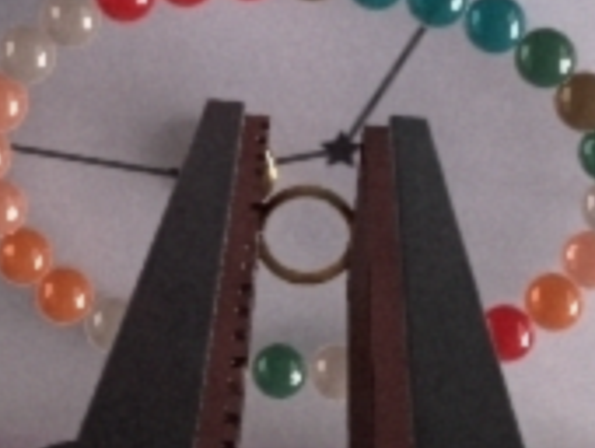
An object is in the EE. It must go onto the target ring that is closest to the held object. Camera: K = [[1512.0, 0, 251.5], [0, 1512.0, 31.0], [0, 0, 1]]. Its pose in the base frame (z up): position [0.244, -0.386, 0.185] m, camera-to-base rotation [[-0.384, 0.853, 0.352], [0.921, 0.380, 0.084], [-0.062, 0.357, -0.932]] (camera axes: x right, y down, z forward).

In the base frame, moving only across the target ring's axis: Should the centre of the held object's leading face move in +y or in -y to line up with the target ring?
-y
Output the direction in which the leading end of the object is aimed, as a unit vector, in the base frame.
[0.06, 0.01, -1.00]
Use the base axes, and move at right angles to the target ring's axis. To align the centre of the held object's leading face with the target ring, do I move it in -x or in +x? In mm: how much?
+x, 5 mm
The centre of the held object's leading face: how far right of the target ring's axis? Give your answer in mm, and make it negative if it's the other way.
10
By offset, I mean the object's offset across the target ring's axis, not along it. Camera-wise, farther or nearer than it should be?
Nearer
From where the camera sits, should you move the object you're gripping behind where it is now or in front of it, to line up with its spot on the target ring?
Behind
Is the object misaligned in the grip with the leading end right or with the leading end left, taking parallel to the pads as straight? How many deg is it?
Unclear from this view: probably between 29° left and 12° right. A closer look or another angle would help.
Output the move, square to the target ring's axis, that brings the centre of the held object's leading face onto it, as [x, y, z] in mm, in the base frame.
[5.5, -8.8, 0.0]
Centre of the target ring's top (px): (229, 176)
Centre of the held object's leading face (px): (303, 231)
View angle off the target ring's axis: 27°
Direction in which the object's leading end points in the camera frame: [0.05, -0.30, 0.95]
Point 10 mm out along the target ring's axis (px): (223, 212)
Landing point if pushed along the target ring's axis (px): (307, 167)
